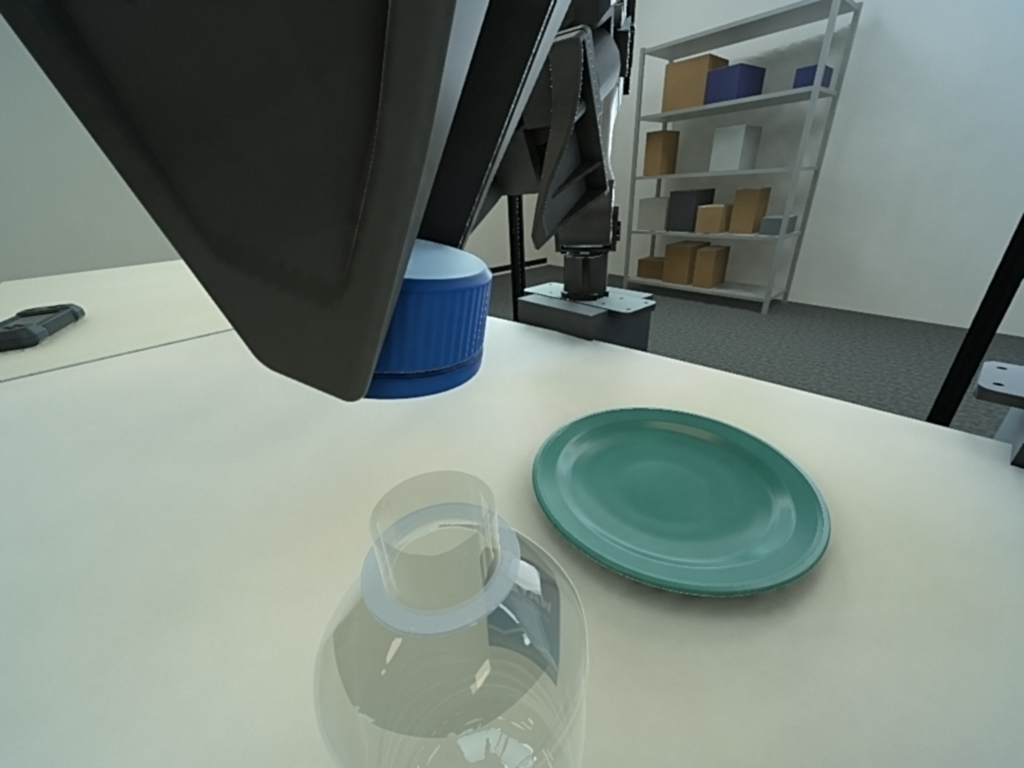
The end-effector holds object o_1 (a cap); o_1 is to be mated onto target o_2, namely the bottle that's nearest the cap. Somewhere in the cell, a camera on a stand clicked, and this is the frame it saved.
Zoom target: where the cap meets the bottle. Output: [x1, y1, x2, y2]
[180, 270, 610, 700]
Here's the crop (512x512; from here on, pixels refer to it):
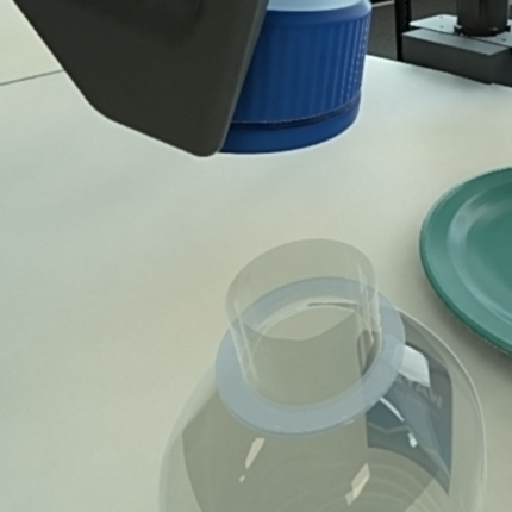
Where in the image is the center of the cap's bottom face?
[244, 96]
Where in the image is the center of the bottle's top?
[302, 285]
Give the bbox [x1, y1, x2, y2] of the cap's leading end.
[112, 56, 358, 156]
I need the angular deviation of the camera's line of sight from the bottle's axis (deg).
48°
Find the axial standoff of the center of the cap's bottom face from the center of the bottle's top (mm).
33 mm
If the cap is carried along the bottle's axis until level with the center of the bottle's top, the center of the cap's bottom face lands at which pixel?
[282, 285]
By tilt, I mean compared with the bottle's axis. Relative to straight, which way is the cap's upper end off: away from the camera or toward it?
Its upper end is off toward the camera.
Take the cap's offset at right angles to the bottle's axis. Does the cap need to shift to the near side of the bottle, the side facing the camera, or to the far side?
near
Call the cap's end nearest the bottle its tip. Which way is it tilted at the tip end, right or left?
left
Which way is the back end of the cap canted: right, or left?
It's canted right.
